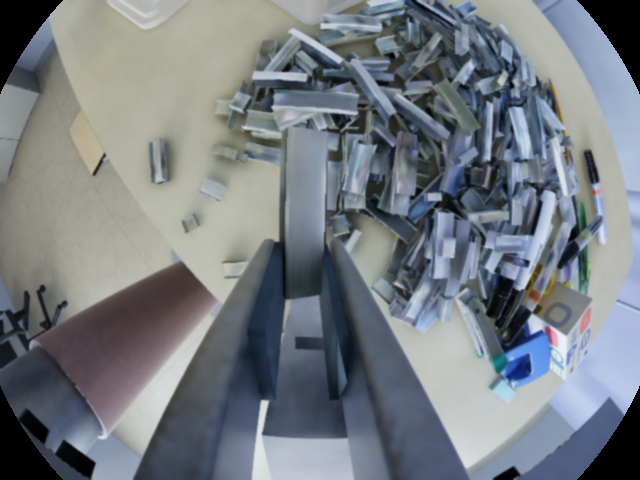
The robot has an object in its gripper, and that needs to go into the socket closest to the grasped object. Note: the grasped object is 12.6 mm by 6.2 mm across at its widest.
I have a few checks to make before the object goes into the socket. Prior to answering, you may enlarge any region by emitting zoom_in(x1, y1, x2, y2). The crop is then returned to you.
zoom_in(190, 130, 460, 400)
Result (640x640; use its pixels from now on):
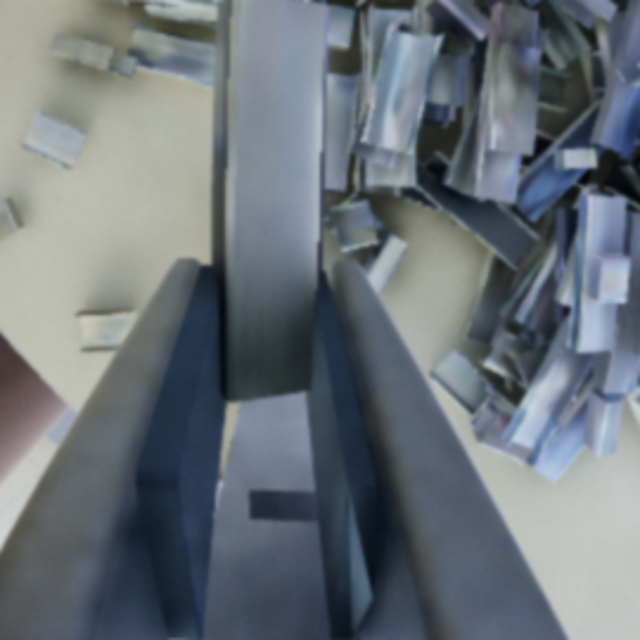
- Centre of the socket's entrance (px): (297, 505)
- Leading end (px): (266, 387)
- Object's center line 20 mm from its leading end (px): (268, 234)
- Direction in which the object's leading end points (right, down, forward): [-0.02, 0.99, 0.15]
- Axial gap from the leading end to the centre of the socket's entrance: 19.2 mm
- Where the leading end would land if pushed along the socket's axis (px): (264, 510)
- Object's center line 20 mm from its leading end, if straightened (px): (270, 234)
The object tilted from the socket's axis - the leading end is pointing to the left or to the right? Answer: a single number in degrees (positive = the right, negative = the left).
0.9
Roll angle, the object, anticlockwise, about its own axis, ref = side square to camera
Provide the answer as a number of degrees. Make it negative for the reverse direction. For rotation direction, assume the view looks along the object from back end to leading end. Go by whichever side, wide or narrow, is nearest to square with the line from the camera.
22.9
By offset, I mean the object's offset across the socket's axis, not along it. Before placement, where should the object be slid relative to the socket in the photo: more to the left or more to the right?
It should be slid more to the right.
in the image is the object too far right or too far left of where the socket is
too far left
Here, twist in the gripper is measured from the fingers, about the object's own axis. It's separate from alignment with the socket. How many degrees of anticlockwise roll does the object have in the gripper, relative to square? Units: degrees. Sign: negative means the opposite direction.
23.2
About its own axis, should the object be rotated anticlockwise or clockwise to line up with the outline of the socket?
Clockwise
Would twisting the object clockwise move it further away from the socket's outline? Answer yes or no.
No
